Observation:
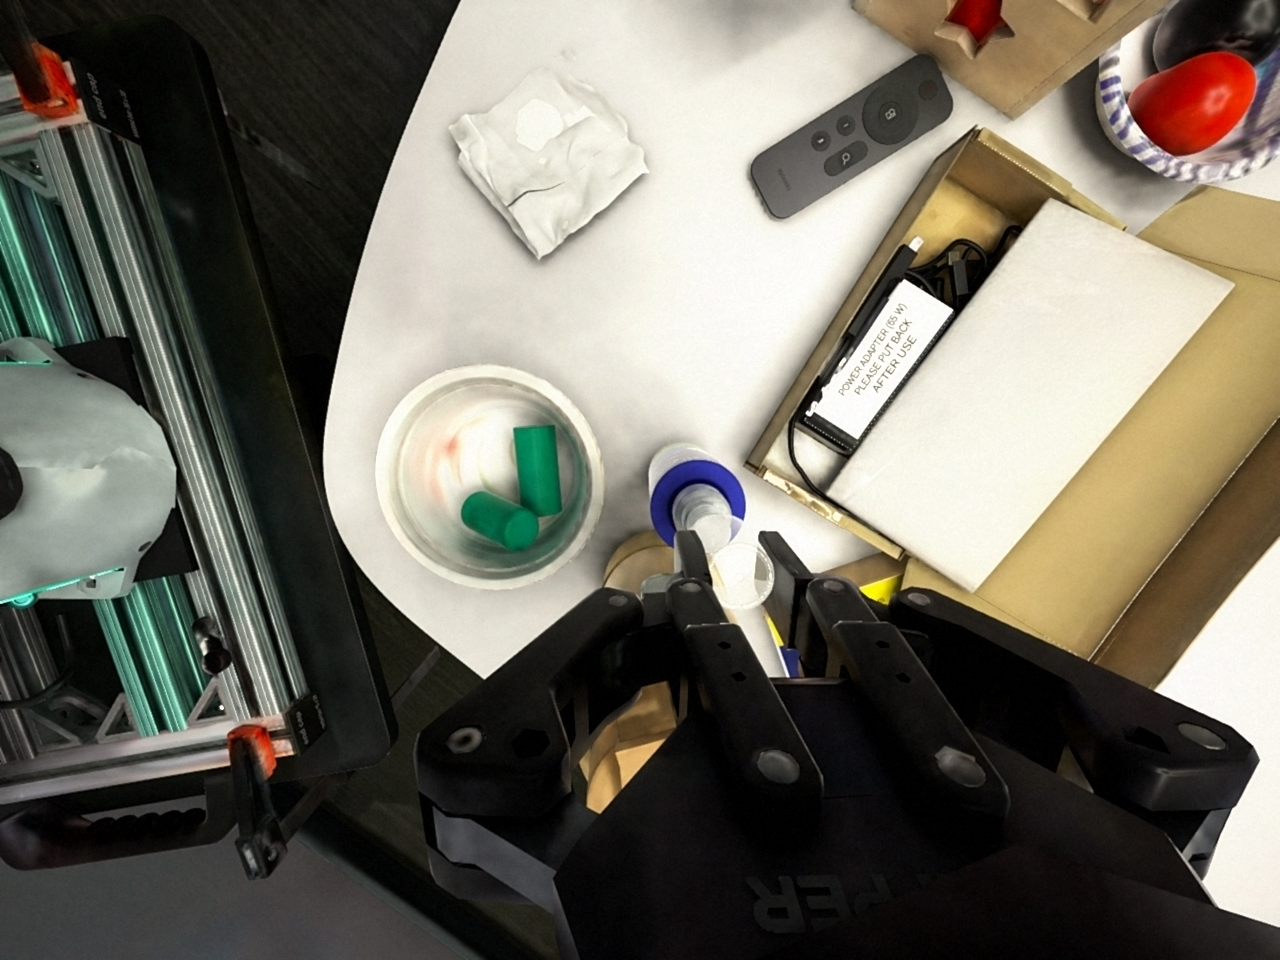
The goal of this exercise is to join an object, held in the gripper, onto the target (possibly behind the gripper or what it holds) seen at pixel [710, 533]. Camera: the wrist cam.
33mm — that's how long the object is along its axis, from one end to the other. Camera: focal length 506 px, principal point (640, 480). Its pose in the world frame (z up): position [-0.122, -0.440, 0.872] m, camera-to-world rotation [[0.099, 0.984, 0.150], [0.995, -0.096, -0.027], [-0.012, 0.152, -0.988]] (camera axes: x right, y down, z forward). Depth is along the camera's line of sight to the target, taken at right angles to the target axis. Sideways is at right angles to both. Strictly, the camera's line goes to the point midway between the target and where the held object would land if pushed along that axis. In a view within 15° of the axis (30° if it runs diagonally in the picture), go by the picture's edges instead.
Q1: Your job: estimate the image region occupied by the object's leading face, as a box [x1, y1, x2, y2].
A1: [681, 513, 757, 588]
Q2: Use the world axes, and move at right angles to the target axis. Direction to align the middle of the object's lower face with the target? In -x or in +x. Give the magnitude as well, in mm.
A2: 1.9 mm +x
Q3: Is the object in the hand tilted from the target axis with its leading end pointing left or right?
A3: left
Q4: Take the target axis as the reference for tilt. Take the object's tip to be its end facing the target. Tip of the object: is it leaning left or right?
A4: Left.
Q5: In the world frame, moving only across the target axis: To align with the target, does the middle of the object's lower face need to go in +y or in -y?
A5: +y
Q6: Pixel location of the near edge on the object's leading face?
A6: (702, 517)
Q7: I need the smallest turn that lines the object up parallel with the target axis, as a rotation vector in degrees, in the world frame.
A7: [2, 3, 0]
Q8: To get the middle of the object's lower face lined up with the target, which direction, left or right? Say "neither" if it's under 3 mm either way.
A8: neither
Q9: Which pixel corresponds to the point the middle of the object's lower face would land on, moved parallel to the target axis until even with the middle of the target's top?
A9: (708, 529)
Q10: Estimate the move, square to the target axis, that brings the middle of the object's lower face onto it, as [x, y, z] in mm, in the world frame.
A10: [1.9, 0.7, 0.0]
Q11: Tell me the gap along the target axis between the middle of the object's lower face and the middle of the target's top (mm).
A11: 31.6
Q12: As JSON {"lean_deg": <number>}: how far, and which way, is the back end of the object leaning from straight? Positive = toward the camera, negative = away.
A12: {"lean_deg": 2}
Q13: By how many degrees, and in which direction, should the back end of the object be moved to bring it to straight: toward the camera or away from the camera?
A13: 2°, away from the camera
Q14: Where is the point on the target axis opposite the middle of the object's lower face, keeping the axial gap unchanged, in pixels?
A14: (721, 555)
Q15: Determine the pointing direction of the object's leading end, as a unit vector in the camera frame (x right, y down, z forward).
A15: [-0.02, -0.10, 0.99]
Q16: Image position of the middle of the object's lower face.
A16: (719, 551)
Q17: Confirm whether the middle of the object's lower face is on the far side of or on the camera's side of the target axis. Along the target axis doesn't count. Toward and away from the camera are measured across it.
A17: camera's side
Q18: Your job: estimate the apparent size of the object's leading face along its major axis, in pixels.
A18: 76
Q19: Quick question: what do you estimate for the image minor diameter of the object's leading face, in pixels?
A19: 74
